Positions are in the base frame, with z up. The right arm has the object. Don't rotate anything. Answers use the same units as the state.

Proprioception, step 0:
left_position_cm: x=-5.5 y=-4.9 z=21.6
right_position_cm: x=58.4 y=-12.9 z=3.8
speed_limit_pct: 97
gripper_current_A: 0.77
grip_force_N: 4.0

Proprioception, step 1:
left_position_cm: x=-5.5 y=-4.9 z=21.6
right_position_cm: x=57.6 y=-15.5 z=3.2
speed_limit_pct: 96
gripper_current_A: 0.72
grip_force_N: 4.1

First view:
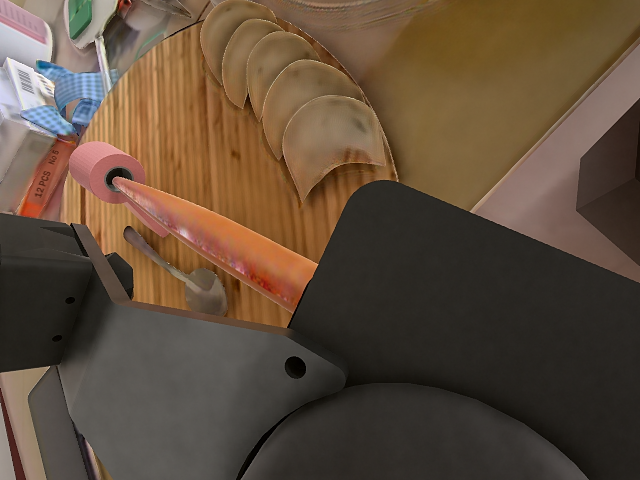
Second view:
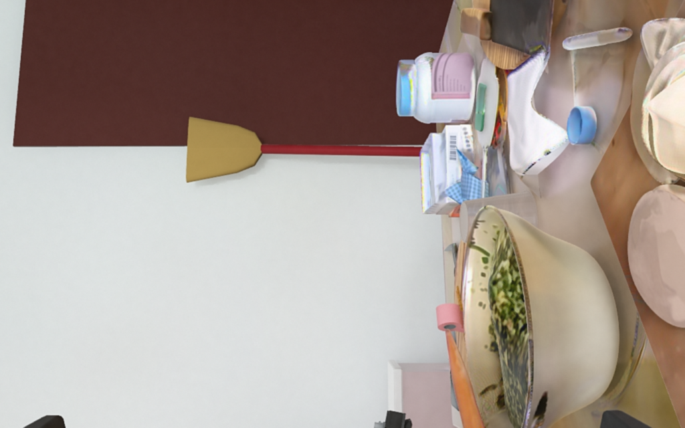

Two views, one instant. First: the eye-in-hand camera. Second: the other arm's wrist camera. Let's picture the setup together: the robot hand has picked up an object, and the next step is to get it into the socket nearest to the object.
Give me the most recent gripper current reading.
0.72 A
